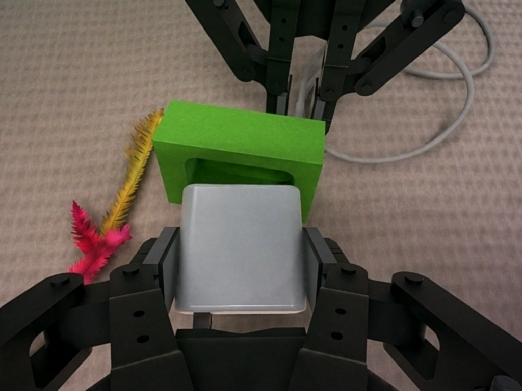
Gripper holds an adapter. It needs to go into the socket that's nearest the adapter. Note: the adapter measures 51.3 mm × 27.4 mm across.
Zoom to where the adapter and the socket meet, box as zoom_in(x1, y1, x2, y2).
zoom_in(110, 50, 390, 330)
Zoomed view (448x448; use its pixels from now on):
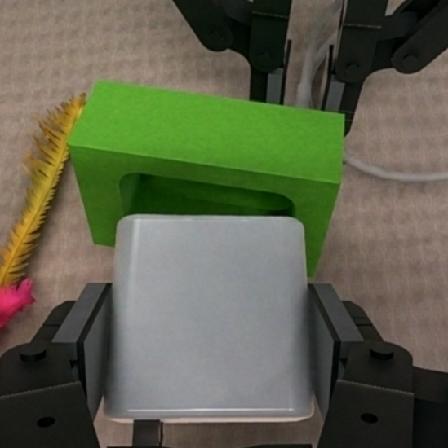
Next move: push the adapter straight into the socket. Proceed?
No. Swing the adapter's rear end 12° to the left and 15° toward the viewer, pivoting on its leading end. Move the adapter 2 mm to the left and 5 mm away from the viewer. Then push it straight in.
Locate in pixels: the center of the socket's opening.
(206, 215)
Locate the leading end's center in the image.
(211, 231)
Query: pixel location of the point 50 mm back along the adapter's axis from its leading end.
(209, 413)
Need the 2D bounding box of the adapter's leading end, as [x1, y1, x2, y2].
[114, 211, 306, 248]
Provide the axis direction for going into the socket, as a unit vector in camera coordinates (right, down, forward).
[0.15, -0.78, 0.61]
